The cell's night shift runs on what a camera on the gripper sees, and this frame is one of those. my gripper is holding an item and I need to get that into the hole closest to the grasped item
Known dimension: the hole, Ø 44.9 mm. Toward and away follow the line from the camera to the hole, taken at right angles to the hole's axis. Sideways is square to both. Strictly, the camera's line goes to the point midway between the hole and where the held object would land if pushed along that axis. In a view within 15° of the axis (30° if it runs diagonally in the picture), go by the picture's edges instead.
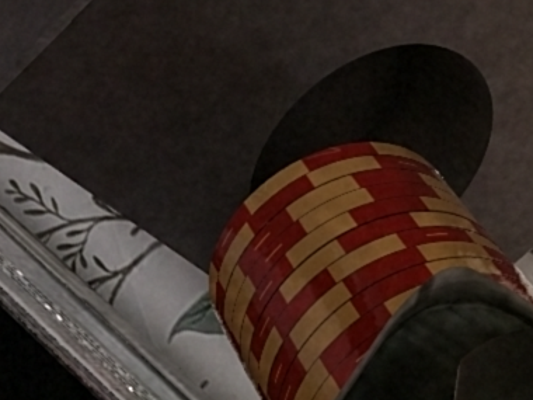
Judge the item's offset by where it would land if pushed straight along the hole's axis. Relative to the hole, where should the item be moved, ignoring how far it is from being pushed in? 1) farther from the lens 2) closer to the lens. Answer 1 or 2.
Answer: 1

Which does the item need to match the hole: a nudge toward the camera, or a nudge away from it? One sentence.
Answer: It needs a nudge away from the camera.

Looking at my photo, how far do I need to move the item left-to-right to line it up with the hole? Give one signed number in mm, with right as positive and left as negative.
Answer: +14 mm

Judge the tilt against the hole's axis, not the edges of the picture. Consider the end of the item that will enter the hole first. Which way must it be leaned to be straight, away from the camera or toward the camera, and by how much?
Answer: Toward the camera, 4°

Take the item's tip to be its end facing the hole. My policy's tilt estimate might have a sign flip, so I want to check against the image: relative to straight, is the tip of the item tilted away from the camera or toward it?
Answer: The tip is tilted away from the camera.
